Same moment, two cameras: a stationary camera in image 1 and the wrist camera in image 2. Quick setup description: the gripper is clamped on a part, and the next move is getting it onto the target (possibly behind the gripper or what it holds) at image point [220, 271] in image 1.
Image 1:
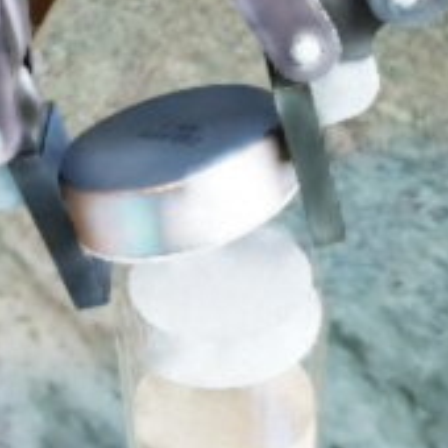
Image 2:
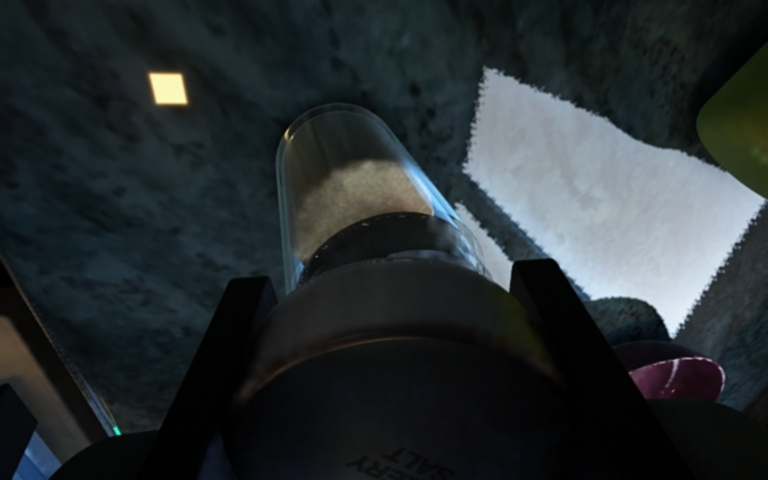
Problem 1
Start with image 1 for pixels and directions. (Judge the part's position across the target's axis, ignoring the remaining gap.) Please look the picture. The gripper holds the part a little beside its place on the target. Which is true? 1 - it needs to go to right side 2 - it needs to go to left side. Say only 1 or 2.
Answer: 1
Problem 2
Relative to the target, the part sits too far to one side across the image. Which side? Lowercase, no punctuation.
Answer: left
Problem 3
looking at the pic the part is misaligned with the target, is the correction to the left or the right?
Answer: to the right
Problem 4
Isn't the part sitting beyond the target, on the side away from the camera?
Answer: Yes
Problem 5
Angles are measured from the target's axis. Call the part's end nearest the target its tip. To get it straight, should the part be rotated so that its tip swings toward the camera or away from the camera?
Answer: Away from the camera
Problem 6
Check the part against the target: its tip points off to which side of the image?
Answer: Right
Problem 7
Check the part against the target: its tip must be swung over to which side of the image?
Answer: Left
